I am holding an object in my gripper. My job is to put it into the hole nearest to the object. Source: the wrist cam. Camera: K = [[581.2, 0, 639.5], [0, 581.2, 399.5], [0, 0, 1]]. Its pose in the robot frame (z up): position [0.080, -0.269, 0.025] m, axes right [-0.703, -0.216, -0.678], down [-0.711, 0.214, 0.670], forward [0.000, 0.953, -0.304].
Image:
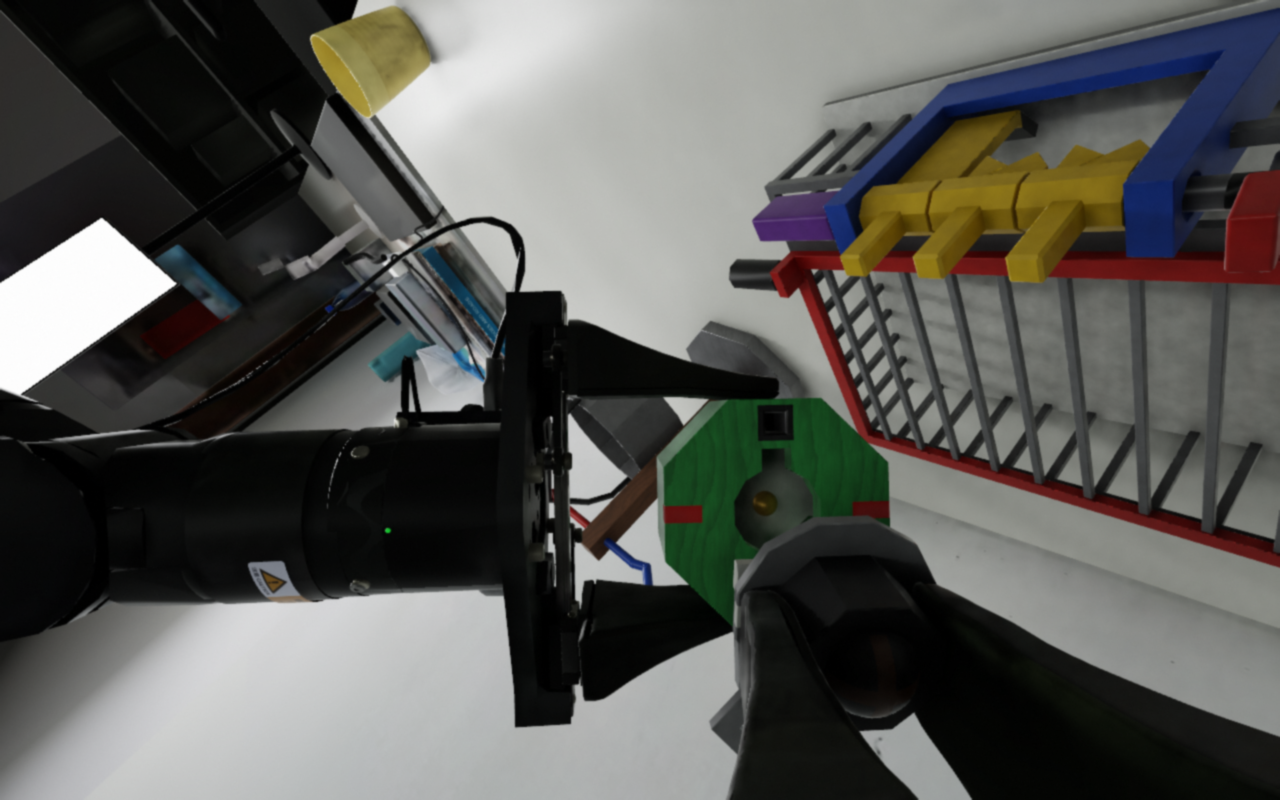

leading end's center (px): x=809, y=567
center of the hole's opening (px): x=777, y=512
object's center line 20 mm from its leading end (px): x=844, y=626
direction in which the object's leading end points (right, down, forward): [-0.05, -0.29, 0.95]

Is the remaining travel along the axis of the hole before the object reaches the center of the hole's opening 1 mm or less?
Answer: no
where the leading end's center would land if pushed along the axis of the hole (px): x=768, y=532
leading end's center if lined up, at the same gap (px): x=820, y=541

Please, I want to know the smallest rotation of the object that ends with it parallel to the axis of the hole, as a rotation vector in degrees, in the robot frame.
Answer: [12, 4, 14]

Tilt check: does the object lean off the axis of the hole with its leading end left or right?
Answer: left

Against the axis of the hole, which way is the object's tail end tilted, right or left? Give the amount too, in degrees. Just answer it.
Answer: 2° right

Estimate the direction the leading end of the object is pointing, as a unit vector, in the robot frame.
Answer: [0.25, 0.86, -0.45]

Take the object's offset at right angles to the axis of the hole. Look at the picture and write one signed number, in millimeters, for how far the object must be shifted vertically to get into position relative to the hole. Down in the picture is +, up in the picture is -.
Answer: -5.7 mm

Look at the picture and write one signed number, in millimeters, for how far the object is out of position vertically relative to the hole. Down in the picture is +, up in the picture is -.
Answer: +5.7 mm

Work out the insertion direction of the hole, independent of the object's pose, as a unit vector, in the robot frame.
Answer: [0.00, 0.96, -0.28]

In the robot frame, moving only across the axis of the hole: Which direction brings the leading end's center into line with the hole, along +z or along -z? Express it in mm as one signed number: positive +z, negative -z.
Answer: -5.6

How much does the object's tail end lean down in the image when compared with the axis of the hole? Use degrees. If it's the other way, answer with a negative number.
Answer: 18

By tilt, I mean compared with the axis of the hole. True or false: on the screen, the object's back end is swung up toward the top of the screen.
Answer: False

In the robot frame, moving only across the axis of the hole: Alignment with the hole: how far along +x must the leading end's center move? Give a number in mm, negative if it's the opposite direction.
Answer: 2.2
